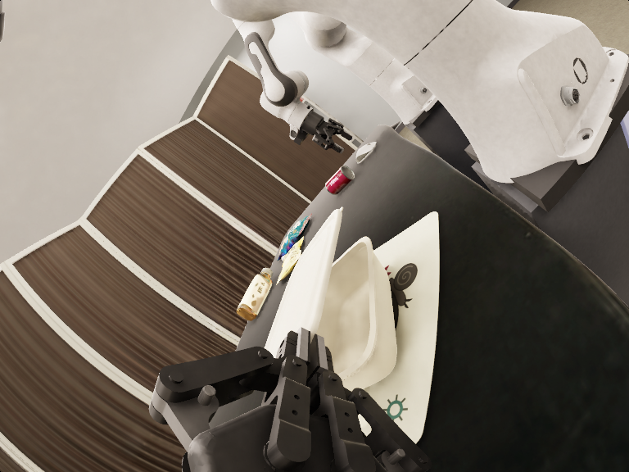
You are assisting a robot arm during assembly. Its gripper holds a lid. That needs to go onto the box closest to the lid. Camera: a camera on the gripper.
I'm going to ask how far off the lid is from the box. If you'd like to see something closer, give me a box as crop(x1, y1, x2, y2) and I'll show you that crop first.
crop(230, 140, 530, 440)
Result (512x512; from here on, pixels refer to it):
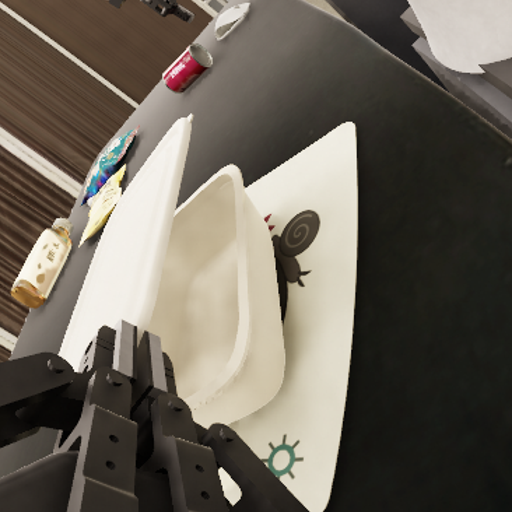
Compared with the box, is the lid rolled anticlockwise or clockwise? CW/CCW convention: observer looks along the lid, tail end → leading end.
Clockwise
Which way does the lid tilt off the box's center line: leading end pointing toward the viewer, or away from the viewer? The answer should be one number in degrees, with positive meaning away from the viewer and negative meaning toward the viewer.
-5
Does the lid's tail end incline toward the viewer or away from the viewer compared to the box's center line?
Away
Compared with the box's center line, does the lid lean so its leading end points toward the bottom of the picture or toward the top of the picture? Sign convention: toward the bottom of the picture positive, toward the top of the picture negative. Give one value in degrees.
-7
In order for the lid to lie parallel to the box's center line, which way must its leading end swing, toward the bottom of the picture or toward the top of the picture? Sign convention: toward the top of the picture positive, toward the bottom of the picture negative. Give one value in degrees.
-7
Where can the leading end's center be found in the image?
[124, 263]
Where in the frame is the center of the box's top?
[172, 289]
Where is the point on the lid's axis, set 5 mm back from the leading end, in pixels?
[117, 259]
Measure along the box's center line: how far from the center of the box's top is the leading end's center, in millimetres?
34.5 mm
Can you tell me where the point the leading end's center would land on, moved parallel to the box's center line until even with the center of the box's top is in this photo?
[170, 292]
